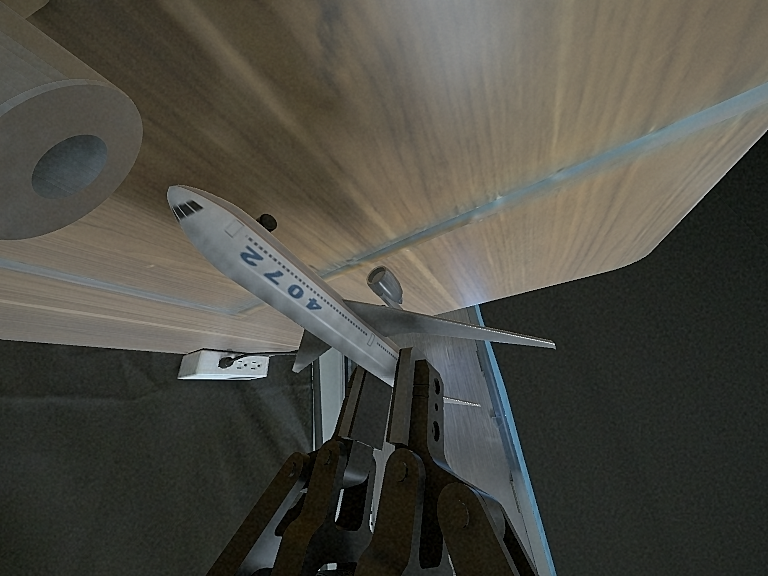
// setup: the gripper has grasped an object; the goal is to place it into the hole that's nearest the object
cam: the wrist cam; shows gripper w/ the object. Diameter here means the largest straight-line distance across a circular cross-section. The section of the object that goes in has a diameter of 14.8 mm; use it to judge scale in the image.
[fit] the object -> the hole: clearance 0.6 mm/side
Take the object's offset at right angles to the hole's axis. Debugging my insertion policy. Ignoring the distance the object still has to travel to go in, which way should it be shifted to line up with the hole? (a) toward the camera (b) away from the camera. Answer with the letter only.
b
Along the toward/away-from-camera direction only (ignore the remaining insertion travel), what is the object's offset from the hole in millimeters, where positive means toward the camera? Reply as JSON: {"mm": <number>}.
{"mm": 4}
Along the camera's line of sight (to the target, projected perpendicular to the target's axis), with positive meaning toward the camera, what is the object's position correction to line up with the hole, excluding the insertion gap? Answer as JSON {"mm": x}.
{"mm": -4}
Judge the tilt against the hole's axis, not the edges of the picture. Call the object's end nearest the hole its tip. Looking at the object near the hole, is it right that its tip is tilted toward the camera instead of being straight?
Yes
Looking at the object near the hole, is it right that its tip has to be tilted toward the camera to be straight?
No
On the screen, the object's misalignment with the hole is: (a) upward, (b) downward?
(a) upward
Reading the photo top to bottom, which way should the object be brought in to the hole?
Toward the bottom
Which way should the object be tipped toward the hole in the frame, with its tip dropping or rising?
dropping
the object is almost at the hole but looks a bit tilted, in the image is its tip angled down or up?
its tip is angled up.
